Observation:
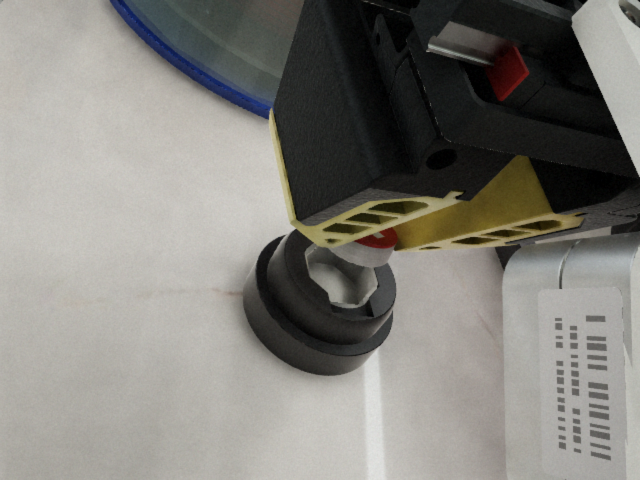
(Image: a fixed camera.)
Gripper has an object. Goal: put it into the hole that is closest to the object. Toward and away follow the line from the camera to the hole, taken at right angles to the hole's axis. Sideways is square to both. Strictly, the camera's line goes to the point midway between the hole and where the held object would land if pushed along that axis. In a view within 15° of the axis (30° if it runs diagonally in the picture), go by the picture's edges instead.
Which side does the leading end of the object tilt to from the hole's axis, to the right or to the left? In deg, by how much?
Right, 11°
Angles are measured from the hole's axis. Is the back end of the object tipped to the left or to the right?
left
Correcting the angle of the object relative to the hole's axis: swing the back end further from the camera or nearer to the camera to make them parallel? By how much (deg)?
Nearer, 12°
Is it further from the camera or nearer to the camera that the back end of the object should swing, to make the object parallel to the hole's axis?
Nearer
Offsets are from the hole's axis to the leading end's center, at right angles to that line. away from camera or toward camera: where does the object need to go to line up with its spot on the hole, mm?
away from camera, 5 mm
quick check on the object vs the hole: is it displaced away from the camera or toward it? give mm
toward the camera, 5 mm
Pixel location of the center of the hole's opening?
(343, 272)
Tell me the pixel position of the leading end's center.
(355, 246)
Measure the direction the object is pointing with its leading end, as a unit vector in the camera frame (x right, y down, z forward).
[-0.33, 0.83, 0.46]
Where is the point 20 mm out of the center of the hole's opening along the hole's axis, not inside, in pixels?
(371, 233)
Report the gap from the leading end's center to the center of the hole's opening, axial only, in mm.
16 mm
